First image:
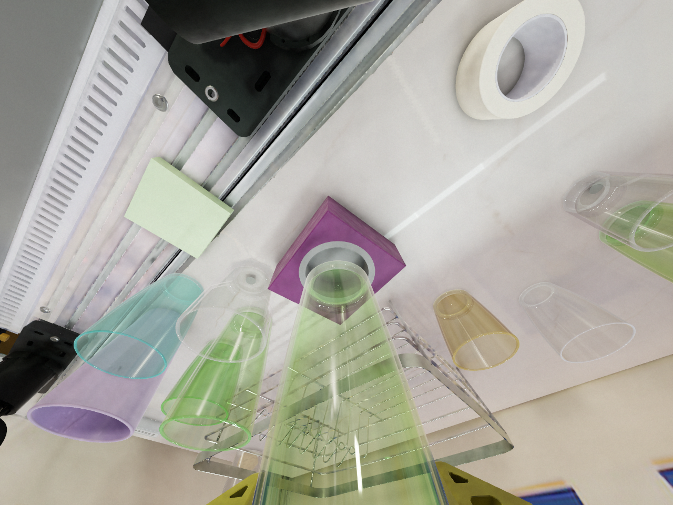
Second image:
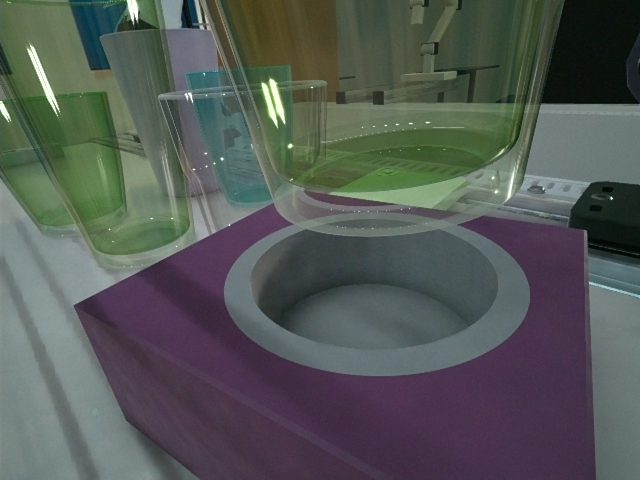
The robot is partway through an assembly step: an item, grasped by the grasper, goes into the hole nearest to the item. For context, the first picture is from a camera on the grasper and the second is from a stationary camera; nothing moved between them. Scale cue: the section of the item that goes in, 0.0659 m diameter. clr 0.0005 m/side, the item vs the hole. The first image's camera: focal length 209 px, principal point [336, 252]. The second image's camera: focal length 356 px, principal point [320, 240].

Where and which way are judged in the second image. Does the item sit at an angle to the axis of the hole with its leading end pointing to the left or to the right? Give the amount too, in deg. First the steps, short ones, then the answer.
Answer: Leading end at [389, 184]
30 mm back along its center line: [379, 55]
If it were straight, that would be at [391, 53]
The difference has a component of 12.0 px to the left
At about 4.61 px/mm, that's 12.0 / 4.61 = 2.6 mm
Its back end leans asin(2.6 / 30) = 5° that way, so its leading end points to the right
So: 5° right

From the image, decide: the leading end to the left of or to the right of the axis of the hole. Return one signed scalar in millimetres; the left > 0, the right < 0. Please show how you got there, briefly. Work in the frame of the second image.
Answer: Leading end at [389, 184], hole at [368, 265]
Gap along the axis ≈ 23.1 mm
Pushed straight in, it lands at [388, 261]
Its miss has a component of 20.4 px to the right
Scale that way ≈ 3.54 px/mm
Offset = 20.4 / 3.54 = 5.8 mm
So: -5.8

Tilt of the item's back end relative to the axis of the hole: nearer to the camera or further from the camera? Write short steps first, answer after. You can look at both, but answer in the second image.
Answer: If it were straight, the item would be seen about 72° from end-on
It's seen about 70° from end-on
Its back end leans 72 - 70 = 2° nearer to the camera, so its leading end points further from the camera
So: nearer
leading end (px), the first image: [337, 284]
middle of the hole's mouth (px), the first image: [337, 274]
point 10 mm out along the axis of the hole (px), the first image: [337, 280]
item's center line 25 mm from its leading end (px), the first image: [338, 305]
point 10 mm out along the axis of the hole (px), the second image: [367, 233]
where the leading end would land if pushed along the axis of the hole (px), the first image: [336, 270]

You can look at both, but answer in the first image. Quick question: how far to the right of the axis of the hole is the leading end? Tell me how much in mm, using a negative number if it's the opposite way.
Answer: -0.4

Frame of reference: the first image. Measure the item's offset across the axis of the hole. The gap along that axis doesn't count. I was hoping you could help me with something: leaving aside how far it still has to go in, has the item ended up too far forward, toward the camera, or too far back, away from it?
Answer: forward

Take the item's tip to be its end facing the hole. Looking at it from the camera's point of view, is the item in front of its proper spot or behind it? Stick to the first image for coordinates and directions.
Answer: front
